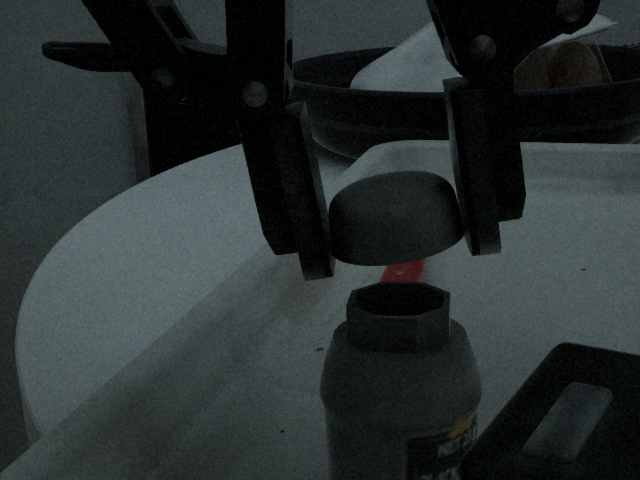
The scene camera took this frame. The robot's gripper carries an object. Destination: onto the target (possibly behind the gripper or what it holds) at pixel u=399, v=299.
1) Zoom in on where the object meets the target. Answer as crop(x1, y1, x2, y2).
crop(240, 150, 480, 390)
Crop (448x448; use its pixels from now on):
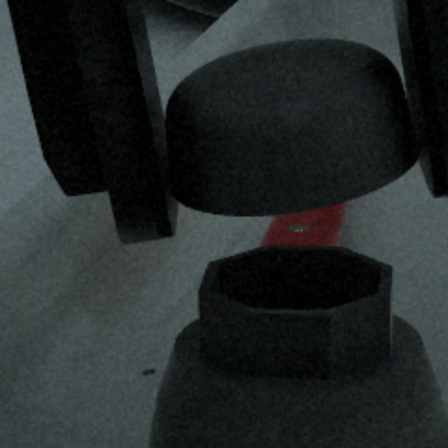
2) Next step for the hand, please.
Tilt the object's upper end 8° right and 3° to the far side, pivoting on its bottom. Move the object 1.7 mm to the near side. Then push it straight on.
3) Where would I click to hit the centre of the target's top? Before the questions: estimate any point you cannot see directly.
(296, 278)
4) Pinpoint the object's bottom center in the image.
(293, 164)
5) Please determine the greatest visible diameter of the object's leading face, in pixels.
255
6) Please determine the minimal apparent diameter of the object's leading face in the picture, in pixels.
90
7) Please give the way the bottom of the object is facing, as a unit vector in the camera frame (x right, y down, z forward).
[0.18, 0.92, 0.34]
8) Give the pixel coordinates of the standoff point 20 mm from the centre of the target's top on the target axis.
(294, 123)
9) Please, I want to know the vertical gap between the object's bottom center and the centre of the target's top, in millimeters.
14.3
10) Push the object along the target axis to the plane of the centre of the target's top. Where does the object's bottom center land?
(295, 273)
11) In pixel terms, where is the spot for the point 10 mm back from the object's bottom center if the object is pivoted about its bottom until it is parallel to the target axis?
(292, 85)
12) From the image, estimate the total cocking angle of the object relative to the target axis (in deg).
9
